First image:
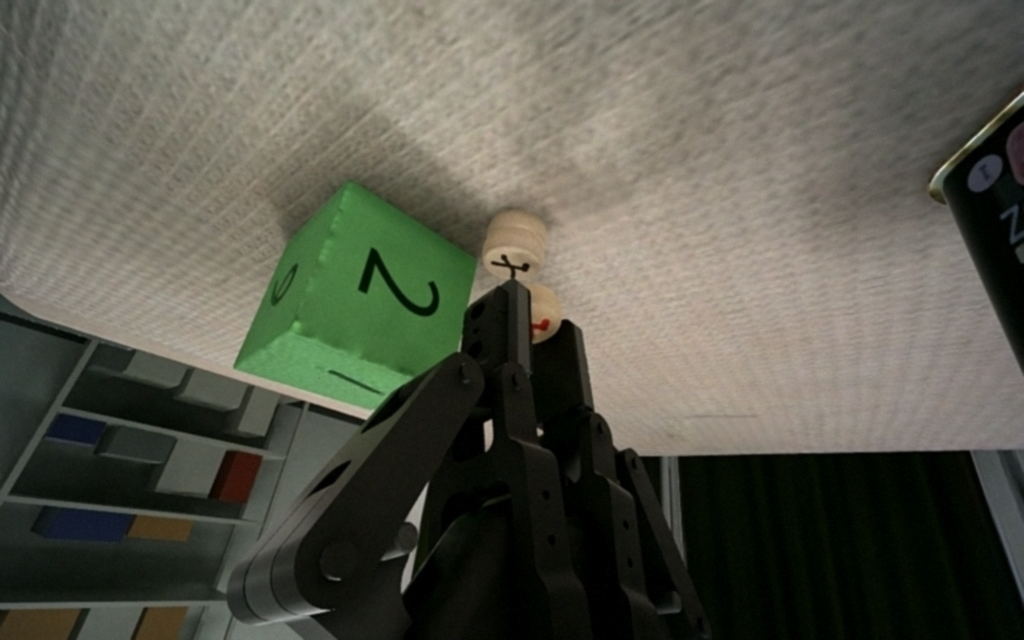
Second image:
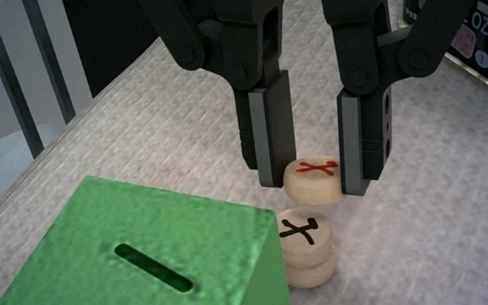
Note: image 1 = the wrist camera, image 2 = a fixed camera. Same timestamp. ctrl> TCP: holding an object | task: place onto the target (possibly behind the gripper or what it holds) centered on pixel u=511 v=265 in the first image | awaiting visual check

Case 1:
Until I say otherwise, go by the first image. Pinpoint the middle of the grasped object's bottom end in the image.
(527, 305)

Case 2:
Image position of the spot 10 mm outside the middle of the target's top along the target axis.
(508, 287)

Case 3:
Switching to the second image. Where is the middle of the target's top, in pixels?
(299, 228)

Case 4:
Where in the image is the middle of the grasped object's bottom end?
(318, 192)

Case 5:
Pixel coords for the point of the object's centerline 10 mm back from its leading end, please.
(317, 167)

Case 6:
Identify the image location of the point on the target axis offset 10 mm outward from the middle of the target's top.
(297, 209)

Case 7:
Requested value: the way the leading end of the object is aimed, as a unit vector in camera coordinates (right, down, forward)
[0.08, 0.93, 0.36]

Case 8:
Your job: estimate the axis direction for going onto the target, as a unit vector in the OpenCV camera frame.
[0.11, 0.74, 0.66]

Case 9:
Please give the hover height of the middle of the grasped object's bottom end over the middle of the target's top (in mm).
16.1 mm

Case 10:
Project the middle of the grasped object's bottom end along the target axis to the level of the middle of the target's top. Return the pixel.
(320, 223)

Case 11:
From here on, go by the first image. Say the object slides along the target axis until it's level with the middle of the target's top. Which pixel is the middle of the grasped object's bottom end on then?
(531, 270)

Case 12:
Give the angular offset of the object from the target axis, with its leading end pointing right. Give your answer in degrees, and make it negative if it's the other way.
-9.4

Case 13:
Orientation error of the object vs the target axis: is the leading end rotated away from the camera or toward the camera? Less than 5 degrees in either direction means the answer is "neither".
away

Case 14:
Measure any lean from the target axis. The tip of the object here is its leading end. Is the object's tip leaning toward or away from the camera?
It's leaning away from the camera.

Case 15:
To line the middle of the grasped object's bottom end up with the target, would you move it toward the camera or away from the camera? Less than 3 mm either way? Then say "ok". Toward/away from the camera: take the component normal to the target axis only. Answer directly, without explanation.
ok
